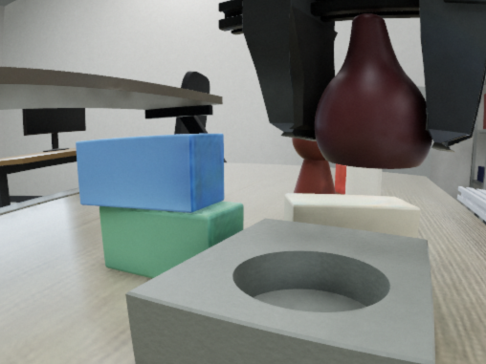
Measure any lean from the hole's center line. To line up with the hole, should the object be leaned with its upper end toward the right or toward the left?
Its upper end should be leaned toward the right.

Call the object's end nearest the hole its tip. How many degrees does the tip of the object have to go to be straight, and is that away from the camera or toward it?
6°, toward the camera

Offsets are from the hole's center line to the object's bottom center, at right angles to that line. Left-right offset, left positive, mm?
-14.0 mm

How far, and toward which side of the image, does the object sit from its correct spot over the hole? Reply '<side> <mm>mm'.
right 14.0mm

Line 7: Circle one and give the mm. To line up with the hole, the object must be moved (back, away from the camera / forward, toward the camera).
Forward, toward the camera, 22.0 mm

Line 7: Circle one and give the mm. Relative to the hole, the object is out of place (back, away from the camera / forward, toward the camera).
Back, away from the camera, 22.0 mm

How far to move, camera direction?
22.0 mm toward the camera.
